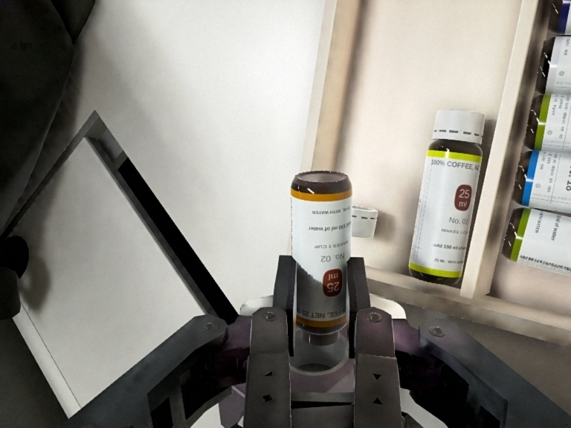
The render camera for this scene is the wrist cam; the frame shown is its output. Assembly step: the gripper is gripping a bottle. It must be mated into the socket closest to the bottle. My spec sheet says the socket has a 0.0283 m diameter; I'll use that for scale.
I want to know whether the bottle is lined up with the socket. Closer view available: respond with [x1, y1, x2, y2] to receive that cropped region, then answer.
[90, 78, 440, 428]
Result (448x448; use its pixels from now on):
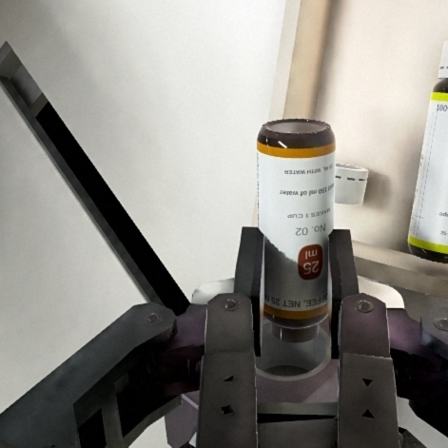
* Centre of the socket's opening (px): [285, 346]
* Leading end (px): [294, 329]
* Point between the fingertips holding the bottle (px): [295, 253]
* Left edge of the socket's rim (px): [244, 346]
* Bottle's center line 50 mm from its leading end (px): [295, 188]
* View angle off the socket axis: 49°
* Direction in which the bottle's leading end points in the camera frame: [0.01, 0.95, 0.30]
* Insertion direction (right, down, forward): [0.03, 0.89, 0.45]
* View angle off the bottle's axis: 59°
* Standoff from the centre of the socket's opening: 10 mm
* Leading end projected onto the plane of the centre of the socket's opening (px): [294, 352]
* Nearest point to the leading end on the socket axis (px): [285, 324]

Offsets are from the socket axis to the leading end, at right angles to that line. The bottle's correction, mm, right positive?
-3 mm

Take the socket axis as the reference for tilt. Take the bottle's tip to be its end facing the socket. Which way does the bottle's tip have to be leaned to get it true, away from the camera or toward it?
Away

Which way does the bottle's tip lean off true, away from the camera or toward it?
Toward

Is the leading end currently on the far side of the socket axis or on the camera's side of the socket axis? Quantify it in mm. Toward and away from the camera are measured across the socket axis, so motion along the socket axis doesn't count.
Camera's side, 3 mm

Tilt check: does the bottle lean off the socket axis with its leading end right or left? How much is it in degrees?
Left, 1°
